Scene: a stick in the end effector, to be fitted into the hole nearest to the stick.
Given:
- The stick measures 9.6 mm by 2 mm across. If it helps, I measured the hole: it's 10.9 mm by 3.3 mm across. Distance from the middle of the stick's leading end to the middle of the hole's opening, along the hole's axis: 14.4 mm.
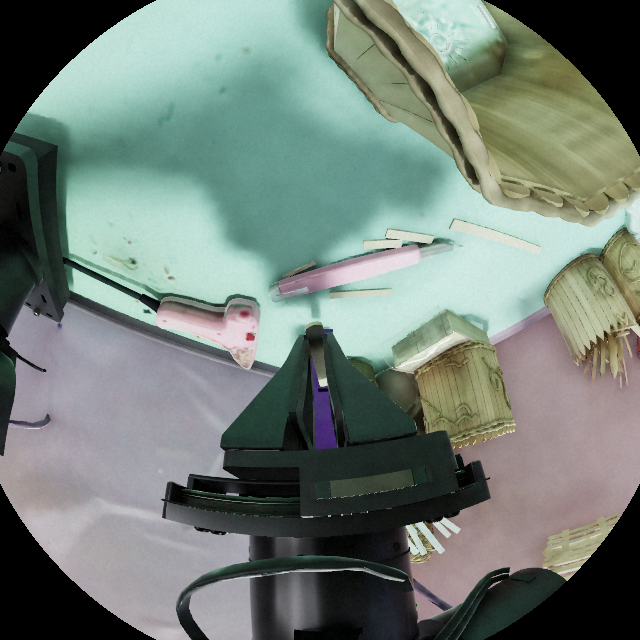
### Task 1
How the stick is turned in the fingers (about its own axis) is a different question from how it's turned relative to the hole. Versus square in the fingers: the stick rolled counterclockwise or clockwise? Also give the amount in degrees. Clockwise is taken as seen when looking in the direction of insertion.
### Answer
Counterclockwise, 10°
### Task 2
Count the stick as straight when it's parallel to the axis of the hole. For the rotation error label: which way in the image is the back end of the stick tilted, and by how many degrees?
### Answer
Left, 7°
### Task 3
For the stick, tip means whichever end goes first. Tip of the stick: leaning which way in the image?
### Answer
Right
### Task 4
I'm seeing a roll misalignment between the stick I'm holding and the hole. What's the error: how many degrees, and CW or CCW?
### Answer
13° CCW
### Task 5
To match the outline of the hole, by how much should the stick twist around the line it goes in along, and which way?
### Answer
Clockwise, 13°.
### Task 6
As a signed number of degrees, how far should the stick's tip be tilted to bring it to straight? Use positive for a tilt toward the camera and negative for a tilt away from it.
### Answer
+6°
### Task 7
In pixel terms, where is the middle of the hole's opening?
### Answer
[323, 390]
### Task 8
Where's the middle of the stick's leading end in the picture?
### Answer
[325, 384]
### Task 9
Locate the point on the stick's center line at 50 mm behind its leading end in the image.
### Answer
[321, 366]
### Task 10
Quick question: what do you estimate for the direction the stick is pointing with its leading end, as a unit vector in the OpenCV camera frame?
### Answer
[0.07, 0.51, 0.86]
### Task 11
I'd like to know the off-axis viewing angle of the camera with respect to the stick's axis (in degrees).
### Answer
16°
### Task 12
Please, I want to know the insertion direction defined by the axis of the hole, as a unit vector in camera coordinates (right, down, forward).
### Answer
[-0.08, 0.57, 0.82]
